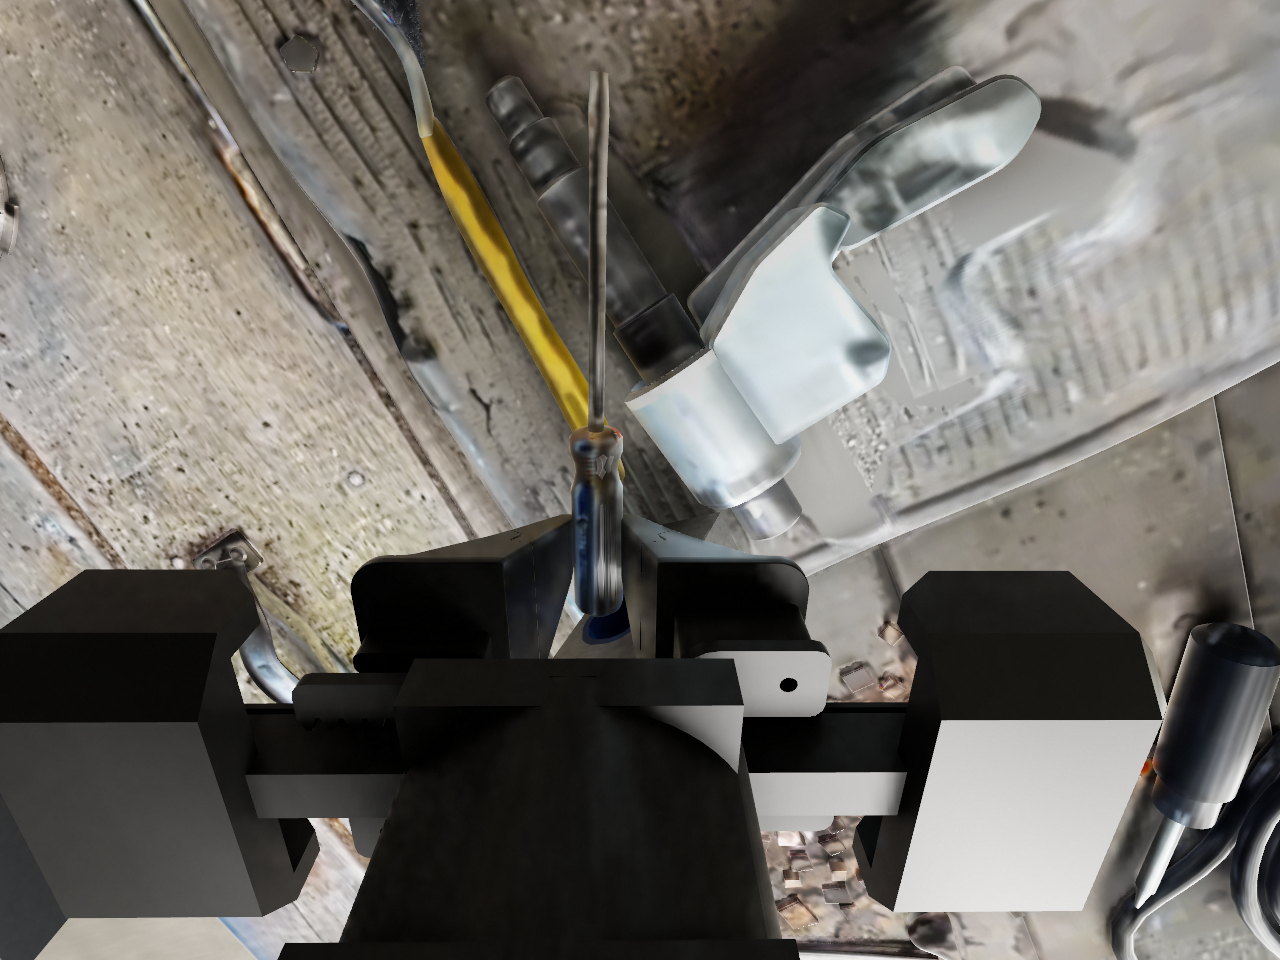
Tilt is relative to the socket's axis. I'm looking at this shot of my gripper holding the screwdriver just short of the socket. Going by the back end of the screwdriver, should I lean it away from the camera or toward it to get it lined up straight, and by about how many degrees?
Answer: Away from the camera, 10.9°

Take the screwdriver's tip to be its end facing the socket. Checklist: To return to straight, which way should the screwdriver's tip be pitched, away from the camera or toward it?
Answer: The tip should be pitched 10.9° toward the camera.

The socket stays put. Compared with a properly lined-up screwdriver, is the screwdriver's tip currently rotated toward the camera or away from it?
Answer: The tip is rotated 10.9° away from the camera.

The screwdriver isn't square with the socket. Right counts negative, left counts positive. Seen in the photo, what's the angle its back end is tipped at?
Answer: -25.0°

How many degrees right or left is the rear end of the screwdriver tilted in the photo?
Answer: 25.0° right.

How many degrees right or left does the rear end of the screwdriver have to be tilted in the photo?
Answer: 25.0° left.

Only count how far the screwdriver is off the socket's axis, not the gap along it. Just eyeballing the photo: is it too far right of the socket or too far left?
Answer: It's too far left.

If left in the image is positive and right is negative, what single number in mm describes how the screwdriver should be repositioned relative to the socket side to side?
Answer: -3.5 mm
